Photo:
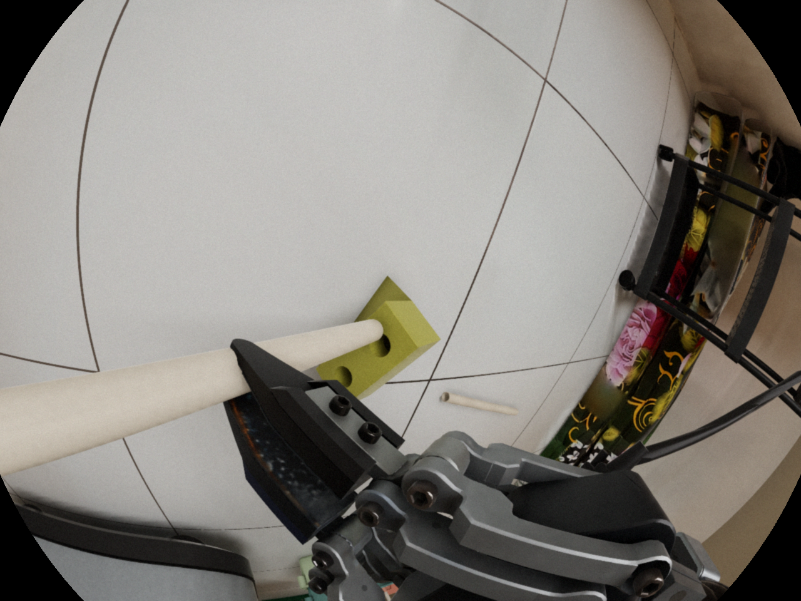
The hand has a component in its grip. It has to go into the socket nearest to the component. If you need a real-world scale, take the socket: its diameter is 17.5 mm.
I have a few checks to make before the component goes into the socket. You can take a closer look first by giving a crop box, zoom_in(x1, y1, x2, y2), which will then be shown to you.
zoom_in(290, 270, 410, 390)
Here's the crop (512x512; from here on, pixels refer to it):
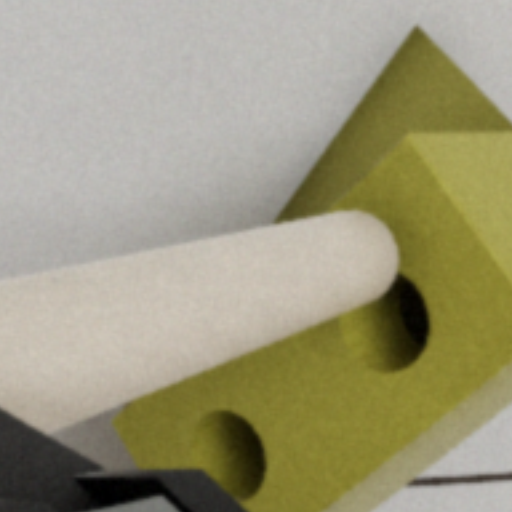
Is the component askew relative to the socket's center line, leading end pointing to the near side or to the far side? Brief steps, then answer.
Leading end at [353, 257]
50 mm back along its center line: [217, 299]
If it were straight, that would be at [150, 288]
The difference has a component of 58.2 px to the near side
At about 5.74 px/mm, that's 58.2 / 5.74 = 10.1 mm
Its tail end leans asin(10.1 / 50) = 12° that way, so its leading end points to the far side
So: Far side
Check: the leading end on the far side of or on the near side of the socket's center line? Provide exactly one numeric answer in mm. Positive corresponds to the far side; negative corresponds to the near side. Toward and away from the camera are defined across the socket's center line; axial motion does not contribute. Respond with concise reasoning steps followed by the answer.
Leading end at [353, 257], socket at [383, 320]
Gap along the axis ≈ 4.5 mm
Pushed straight in, it lands at [367, 255]
Its miss has a component of 2.1 px to the far side
Scale that way ≈ 5.04 px/mm
Offset = 2.1 / 5.04 = 0.4 mm
So: 0.4
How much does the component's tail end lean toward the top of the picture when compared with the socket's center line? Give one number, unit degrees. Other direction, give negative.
-4
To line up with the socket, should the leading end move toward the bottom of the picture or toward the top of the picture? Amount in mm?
Down, 11.3 mm
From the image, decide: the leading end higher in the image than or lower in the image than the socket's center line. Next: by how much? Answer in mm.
Higher, 11.3 mm
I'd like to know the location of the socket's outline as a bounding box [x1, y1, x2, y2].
[339, 268, 429, 372]
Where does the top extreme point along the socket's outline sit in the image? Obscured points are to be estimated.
[372, 268]
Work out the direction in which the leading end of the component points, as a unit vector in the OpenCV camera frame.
[0.26, -0.02, 0.96]
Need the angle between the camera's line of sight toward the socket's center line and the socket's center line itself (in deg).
33°
